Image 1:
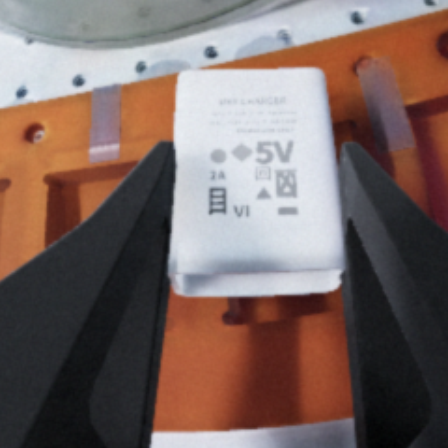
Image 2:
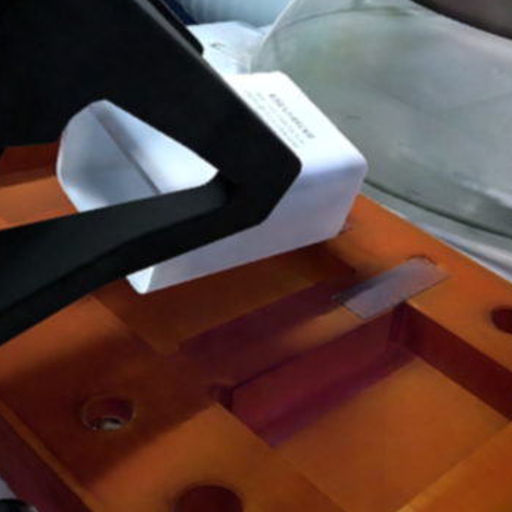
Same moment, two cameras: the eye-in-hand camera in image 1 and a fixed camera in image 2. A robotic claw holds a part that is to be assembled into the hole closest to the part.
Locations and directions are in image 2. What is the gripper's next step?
Swing the part's back end 10° to the left and 11° away from the viewer, pivoting on its leading end. Twist it 4° anticlockwise, as seen from its back end. Move the part 1.2 mm to the right and 8.9 mm toward the viewer. Then push it straight in.
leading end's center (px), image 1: (252, 200)
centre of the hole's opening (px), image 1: (292, 220)
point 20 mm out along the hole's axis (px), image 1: (275, 195)
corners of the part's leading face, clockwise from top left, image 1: (185, 117), (314, 114), (331, 291), (180, 296)
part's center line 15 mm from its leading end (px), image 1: (254, 176)
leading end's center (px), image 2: (205, 212)
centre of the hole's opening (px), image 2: (208, 262)
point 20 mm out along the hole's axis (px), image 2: (214, 173)
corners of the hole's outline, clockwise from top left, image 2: (40, 252), (241, 193), (359, 270), (163, 357)
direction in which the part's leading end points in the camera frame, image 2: [-0.40, 0.71, 0.58]
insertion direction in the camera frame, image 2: [-0.20, 0.85, 0.49]
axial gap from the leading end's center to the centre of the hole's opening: 6.2 mm
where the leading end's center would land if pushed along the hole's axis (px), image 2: (203, 238)
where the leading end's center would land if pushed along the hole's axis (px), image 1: (258, 208)
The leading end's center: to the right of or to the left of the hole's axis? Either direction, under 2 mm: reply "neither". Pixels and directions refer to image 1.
left
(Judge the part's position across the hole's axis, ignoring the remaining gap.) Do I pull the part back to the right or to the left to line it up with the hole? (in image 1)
right
